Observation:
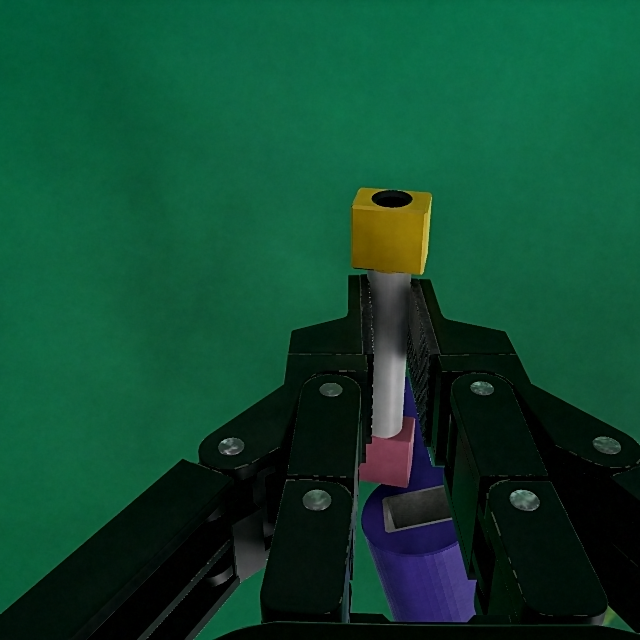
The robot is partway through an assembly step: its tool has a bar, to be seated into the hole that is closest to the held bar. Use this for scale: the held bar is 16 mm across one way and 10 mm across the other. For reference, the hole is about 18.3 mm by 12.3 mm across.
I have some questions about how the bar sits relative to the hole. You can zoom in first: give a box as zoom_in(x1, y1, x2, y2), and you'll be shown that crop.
zoom_in(240, 260, 580, 600)
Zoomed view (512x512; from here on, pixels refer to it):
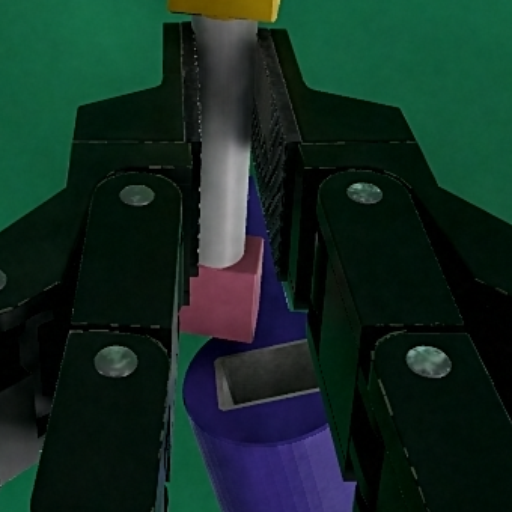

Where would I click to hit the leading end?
(213, 318)

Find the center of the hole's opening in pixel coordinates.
(271, 372)

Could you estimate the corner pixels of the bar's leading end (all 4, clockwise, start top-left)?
(175, 292), (259, 305), (252, 345), (165, 331)

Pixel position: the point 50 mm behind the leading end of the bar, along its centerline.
(221, 100)

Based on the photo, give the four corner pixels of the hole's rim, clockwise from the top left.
(220, 360), (316, 339), (327, 385), (225, 407)

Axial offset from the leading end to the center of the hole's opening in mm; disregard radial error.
8 mm

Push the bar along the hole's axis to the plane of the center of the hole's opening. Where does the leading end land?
(222, 349)

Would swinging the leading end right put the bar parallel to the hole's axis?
Yes

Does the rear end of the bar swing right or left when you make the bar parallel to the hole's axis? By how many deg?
Left, 14°

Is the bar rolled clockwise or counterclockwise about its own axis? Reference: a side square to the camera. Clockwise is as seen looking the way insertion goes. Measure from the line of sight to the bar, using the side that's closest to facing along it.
Clockwise

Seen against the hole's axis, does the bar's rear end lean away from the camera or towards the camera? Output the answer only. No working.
Towards

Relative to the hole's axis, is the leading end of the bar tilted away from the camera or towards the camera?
Away

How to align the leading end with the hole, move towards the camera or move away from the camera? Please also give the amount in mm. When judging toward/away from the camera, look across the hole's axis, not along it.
Towards, 10 mm

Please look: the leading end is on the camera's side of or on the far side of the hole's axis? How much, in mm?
Far side, 10 mm

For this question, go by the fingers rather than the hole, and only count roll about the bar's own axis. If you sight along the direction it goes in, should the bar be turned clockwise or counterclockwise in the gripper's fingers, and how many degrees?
Counterclockwise, 12 degrees

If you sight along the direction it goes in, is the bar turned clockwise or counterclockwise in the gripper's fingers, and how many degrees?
Clockwise, 12 degrees

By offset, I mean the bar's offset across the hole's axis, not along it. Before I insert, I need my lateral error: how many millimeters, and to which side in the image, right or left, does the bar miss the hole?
7 mm, left

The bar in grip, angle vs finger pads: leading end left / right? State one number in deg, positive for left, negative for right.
0

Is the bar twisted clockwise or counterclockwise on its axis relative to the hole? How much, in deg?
Clockwise, 14°

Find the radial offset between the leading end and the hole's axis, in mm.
12 mm
